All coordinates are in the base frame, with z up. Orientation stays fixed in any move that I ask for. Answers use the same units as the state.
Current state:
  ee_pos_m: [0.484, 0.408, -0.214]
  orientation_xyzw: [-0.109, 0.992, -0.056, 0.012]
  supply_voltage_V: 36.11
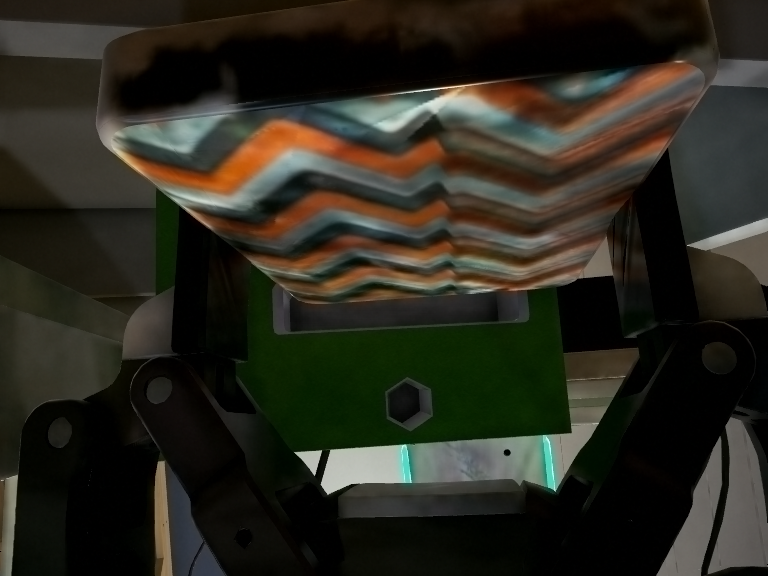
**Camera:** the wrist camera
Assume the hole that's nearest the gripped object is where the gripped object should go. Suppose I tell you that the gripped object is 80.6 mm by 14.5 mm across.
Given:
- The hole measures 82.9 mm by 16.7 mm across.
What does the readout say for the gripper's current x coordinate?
0.484

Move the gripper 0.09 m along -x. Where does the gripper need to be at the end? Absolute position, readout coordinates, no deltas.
[0.394, 0.408, -0.214]
